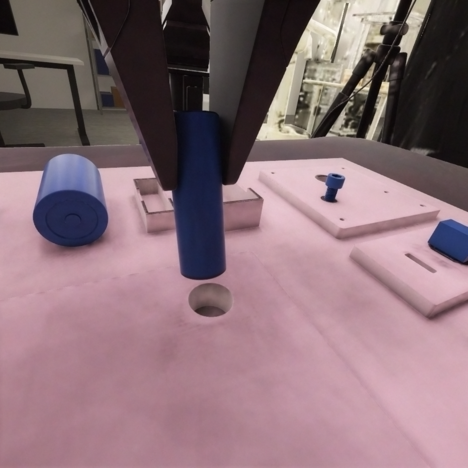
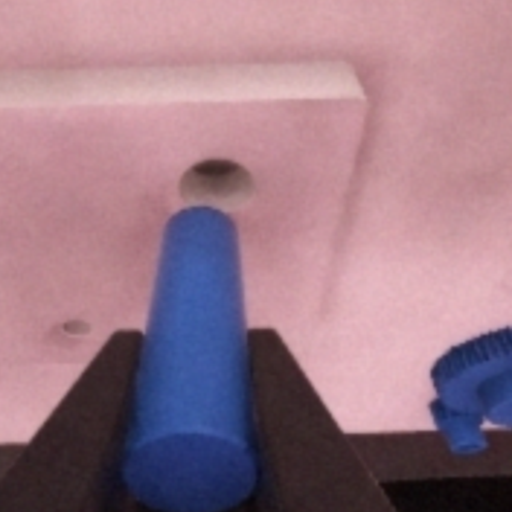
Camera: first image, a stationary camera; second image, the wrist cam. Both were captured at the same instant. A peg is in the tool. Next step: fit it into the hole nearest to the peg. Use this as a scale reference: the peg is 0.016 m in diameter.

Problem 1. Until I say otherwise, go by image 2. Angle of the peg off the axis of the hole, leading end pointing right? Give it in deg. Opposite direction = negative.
1

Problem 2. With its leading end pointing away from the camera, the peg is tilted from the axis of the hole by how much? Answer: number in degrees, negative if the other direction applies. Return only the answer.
17

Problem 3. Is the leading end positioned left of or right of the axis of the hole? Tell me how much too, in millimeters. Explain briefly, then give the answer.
Leading end at (200, 238), hole at (216, 188)
Gap along the axis ≈ 15.1 mm
Pushed straight in, it lands at (200, 188)
Its miss has a component of 16.0 px left
Scale that way ≈ 4.39 px/mm
Offset = 16.0 / 4.39 = 3.6 mm
=> Left, 3.6 mm
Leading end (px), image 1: (203, 270)
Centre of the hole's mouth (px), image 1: (211, 298)
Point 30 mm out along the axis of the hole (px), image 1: (216, 233)
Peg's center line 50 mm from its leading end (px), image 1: (191, 114)
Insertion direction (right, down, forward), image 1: [-0.10, 0.84, 0.54]
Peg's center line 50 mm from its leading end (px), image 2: (190, 475)
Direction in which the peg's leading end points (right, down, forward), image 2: [-0.01, -0.45, 0.89]
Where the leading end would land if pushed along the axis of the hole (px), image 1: (202, 300)

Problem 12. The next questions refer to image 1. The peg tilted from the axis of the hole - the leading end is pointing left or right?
Right

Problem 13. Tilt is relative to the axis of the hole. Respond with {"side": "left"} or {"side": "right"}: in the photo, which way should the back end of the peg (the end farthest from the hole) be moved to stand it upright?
{"side": "right"}
